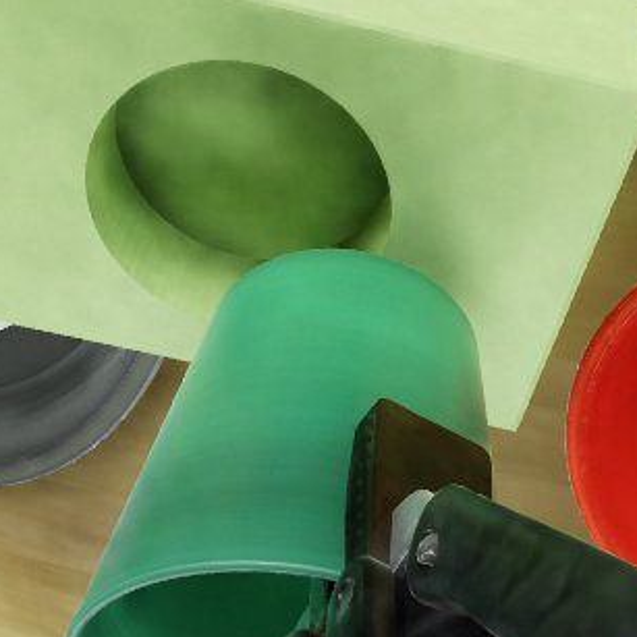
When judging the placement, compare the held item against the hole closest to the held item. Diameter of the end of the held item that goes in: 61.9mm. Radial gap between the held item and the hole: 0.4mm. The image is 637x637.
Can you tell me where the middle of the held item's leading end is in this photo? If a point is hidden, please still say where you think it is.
(344, 347)
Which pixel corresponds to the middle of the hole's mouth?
(238, 205)
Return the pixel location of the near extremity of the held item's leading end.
(371, 248)
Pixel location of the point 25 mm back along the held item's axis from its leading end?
(330, 436)
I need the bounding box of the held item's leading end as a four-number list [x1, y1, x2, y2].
[213, 244, 476, 435]
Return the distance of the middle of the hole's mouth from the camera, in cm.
24.6 cm
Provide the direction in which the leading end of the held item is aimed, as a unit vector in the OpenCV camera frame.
[0.10, -0.74, 0.66]
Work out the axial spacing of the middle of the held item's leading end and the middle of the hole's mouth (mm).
11.9
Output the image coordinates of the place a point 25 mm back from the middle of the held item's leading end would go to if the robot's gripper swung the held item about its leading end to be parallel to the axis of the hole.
(333, 428)
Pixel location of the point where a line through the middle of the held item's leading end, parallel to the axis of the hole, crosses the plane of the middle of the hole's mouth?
(349, 313)
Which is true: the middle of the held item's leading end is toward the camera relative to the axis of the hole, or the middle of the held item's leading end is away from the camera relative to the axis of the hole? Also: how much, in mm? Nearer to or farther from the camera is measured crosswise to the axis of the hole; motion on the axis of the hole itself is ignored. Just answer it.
21.1 mm away
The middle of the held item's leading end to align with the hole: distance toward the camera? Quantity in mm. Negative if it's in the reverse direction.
21.1
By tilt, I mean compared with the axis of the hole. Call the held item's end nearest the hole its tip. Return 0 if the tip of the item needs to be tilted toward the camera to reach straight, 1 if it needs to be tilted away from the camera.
1
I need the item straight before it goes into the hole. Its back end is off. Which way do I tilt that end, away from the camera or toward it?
Toward the camera.
